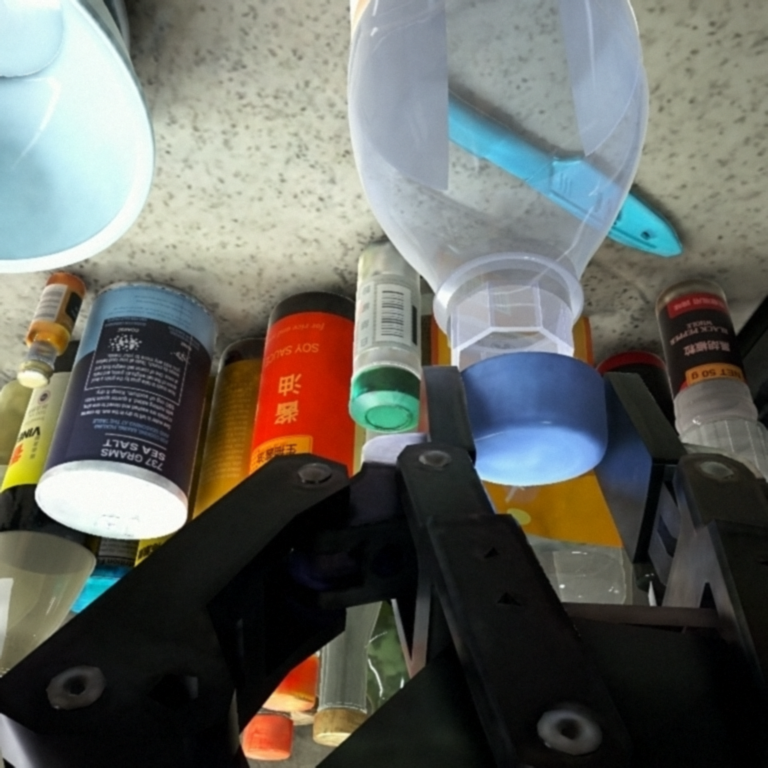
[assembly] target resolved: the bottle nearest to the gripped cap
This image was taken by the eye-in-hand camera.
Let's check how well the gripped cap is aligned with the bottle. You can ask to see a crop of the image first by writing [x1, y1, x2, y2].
[370, 300, 640, 570]
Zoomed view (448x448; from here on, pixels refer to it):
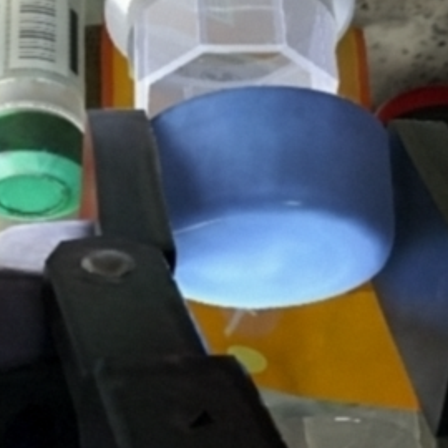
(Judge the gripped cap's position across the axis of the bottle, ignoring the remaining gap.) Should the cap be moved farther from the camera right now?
No
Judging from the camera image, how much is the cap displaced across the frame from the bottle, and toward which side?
2.4 mm toward the right
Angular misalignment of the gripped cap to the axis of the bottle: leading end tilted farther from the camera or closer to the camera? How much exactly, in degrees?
5.4° closer
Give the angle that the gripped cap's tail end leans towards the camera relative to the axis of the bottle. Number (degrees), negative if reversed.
-5.4
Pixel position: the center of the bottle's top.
(234, 106)
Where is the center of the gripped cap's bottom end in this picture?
(257, 151)
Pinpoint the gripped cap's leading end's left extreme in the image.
(129, 159)
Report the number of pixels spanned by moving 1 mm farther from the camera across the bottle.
4.7
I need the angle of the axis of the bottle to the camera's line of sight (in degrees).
53.5
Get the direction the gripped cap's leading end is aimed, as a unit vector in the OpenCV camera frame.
[0.03, -0.87, 0.50]
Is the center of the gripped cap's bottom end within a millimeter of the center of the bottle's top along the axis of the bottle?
no
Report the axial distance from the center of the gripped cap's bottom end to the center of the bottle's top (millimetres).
5.8
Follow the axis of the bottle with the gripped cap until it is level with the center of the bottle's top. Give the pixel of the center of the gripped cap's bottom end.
(254, 114)
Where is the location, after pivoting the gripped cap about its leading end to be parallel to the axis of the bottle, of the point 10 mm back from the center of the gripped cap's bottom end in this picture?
(262, 219)
